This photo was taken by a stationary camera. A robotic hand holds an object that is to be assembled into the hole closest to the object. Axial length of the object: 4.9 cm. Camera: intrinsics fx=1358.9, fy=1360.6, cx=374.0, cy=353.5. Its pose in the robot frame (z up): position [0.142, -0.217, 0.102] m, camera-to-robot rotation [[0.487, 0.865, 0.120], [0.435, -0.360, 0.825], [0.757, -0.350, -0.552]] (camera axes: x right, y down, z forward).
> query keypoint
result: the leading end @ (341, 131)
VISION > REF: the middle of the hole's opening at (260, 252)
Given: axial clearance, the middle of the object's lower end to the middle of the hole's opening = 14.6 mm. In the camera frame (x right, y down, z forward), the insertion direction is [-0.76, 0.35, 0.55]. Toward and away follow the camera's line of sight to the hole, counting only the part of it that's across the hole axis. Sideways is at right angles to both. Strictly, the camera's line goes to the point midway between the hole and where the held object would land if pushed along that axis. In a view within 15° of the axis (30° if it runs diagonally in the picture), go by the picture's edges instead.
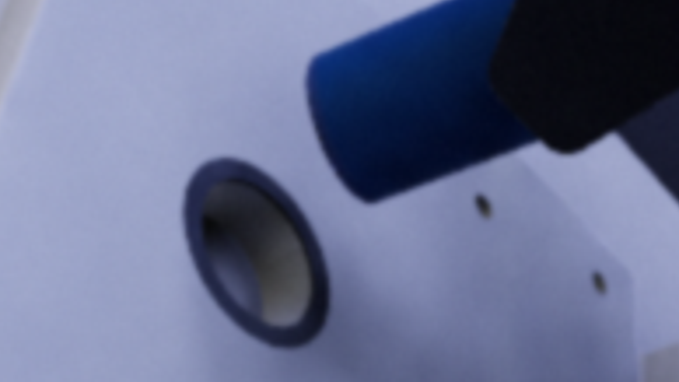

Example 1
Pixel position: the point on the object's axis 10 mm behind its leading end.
(430, 95)
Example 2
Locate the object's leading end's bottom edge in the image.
(371, 204)
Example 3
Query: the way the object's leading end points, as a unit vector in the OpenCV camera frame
[-0.89, 0.30, 0.35]
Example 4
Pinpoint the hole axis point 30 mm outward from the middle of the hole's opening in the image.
(484, 128)
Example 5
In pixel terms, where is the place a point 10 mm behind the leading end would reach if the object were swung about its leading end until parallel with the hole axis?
(417, 86)
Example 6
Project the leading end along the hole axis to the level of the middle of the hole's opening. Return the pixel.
(241, 190)
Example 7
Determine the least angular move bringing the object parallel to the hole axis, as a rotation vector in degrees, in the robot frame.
[12, -8, 0]
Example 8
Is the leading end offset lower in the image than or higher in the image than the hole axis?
Higher
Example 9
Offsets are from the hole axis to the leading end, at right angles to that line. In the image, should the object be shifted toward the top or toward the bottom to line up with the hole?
Toward the bottom
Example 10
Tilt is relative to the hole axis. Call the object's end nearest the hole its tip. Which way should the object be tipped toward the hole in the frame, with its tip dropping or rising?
dropping
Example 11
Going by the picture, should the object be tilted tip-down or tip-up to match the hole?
tip-down
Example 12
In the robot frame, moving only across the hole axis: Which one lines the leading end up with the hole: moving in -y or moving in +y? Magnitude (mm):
2.6 mm -y
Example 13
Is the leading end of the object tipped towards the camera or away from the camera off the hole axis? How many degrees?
12° towards
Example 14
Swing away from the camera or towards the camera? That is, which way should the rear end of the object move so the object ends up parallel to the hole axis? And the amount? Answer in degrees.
12° towards
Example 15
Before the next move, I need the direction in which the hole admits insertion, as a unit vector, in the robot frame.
[0.00, 0.00, -1.00]
